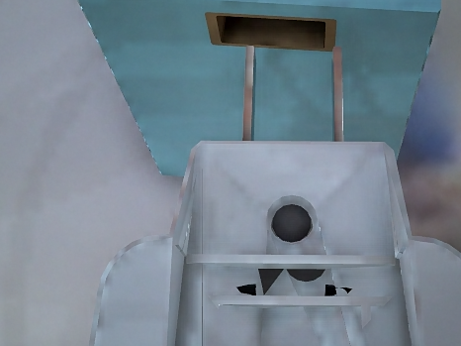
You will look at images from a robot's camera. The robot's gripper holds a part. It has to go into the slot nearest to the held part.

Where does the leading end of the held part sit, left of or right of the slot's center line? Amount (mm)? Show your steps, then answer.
Leading end at [293, 53], slot at [271, 32]
Gap along the axis ≈ 3.7 mm
Pushed straight in, it lands at [295, 32]
Its miss has a component of 24.0 px right
Scale that way ≈ 6.67 px/mm
Offset = 24.0 / 6.67 = 3.6 mm
=> 3.6 mm right
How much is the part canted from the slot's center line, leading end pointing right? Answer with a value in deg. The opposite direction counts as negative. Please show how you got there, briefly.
Leading end at [293, 53]
30 mm back along its center line: [291, 254]
If it were straight, that would be at [276, 250]
The difference has a component of 16.2 px right
At about 7.61 px/mm, that's 16.2 / 7.61 = 2.1 mm
Its tail end leans asin(2.1 / 30) = 4° that way, so its leading end points left
=> -4
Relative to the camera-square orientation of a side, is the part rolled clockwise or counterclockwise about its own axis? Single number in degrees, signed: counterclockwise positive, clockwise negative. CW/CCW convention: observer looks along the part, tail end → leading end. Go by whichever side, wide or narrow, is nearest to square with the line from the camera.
1
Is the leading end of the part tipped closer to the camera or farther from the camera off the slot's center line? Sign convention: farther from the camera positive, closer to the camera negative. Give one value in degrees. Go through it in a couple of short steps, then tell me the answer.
If it were straight, the part would be seen about 58° from end-on
It's seen about 61° from end-on
Its tail end leans 61 - 58 = 3° farther from the camera, so its leading end points closer to the camera
=> -3
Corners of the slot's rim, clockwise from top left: [215, 15], [325, 21], [324, 48], [221, 42]
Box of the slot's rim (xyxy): [215, 15, 325, 48]
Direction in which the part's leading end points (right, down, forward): [0.01, -0.93, 0.36]
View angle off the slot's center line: 56 deg
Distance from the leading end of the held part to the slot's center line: 3.7 mm
